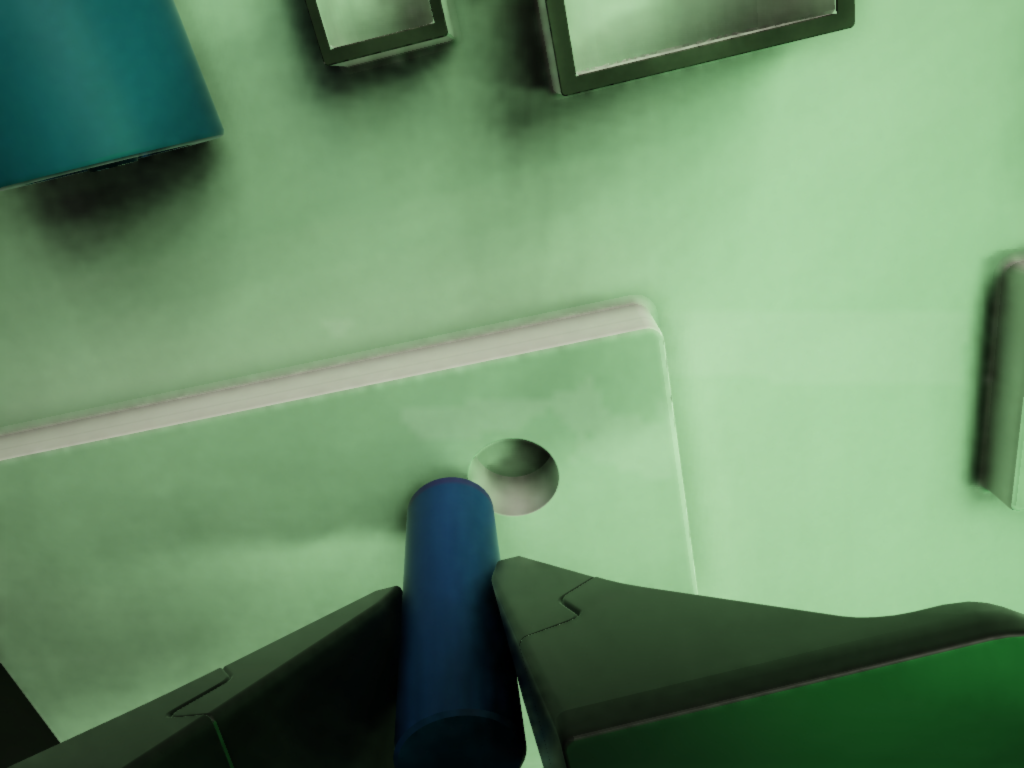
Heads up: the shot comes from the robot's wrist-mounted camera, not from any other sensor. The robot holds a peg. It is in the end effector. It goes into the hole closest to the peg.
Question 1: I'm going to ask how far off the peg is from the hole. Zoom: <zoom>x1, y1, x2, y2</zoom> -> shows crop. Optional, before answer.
<zoom>290, 348, 710, 768</zoom>
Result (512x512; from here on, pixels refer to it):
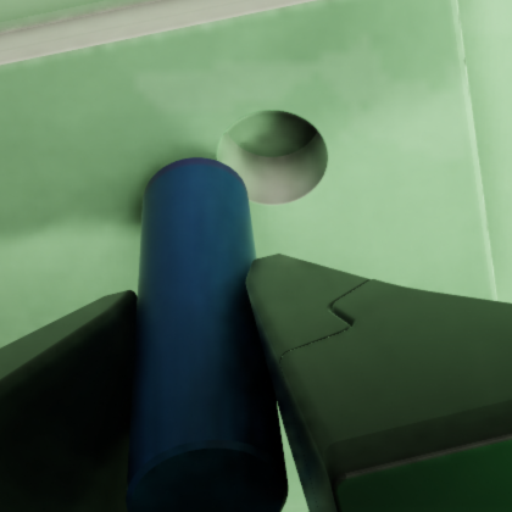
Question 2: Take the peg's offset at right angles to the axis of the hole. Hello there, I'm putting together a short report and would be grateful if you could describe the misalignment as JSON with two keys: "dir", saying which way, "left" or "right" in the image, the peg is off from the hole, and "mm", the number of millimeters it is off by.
{"dir": "left", "mm": 11.2}
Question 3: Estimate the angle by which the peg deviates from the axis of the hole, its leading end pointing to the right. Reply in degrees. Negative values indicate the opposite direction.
-6
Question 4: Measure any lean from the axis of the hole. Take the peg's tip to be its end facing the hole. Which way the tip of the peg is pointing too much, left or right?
It points too much to the left.
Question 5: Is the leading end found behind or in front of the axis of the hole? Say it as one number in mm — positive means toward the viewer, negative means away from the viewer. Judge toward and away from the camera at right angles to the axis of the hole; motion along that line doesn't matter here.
-6.9
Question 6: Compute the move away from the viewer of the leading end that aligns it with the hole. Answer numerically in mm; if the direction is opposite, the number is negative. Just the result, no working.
-6.9
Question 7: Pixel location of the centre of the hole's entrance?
(271,159)
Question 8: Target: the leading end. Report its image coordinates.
(195,199)
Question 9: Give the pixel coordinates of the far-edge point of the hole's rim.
(267,204)
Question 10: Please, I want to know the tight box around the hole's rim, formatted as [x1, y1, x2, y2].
[217, 111, 326, 204]
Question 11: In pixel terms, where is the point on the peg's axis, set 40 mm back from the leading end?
(203,418)
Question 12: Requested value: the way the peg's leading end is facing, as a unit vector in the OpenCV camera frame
[-0.10, -0.42, 0.90]
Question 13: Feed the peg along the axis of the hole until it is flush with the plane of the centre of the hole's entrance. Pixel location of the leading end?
(196,191)
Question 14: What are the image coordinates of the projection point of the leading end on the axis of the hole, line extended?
(271,167)
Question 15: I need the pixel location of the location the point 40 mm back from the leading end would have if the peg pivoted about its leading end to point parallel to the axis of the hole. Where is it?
(164,418)
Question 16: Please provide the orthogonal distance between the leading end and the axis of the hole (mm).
13.1 mm
